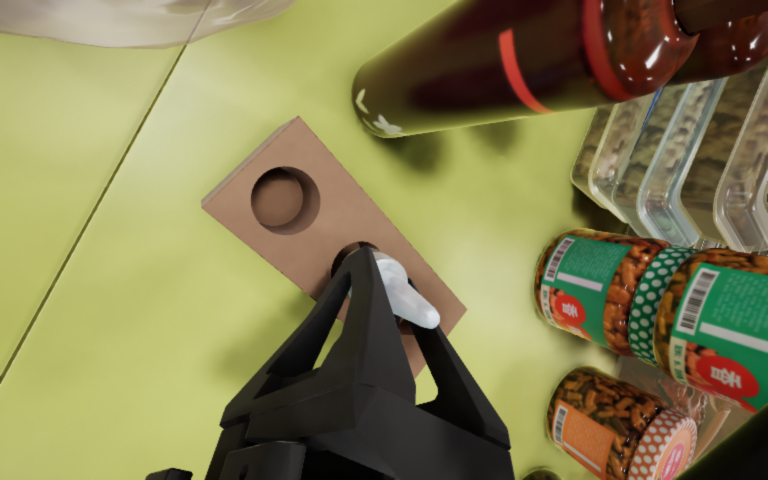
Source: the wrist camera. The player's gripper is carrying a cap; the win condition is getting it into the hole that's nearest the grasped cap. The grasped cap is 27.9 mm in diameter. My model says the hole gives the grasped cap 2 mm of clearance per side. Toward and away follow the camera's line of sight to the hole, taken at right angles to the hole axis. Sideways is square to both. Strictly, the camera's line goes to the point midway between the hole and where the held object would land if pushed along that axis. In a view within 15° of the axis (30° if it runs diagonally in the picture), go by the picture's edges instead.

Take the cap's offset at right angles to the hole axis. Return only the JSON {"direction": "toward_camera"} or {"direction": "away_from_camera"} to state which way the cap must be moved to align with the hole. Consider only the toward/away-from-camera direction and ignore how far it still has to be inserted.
{"direction": "away_from_camera"}
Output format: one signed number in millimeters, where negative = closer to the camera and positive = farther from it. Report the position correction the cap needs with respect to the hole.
3.2
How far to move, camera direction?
3.2 mm away from the camera.
